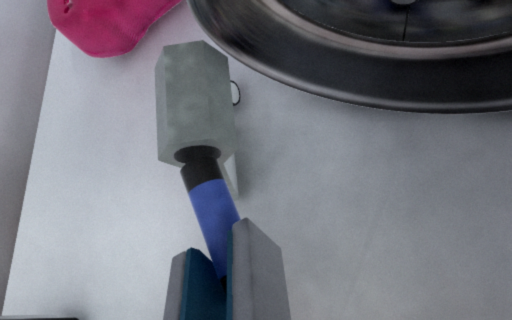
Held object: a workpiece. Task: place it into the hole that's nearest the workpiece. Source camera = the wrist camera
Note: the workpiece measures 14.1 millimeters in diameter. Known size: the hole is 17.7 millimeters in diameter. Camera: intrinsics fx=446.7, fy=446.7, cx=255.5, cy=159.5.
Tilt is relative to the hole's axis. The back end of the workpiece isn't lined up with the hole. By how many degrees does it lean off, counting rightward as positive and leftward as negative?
+16°
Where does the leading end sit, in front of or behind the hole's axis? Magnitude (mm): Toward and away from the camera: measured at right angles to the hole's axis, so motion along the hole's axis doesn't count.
in front, 3 mm
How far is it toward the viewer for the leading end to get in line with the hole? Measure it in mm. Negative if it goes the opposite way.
-3
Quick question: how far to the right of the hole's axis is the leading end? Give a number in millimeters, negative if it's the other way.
-1
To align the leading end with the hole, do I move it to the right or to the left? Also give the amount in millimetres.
right, 1 mm
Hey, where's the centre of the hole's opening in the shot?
(197, 155)
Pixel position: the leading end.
(196, 162)
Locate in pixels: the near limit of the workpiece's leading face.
(196, 154)
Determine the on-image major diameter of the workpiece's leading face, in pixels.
37 px
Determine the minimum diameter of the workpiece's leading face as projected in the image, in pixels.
14 px
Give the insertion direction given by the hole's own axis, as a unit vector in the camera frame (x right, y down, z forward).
[-0.12, -0.92, 0.37]
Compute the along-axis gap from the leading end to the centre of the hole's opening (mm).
4 mm
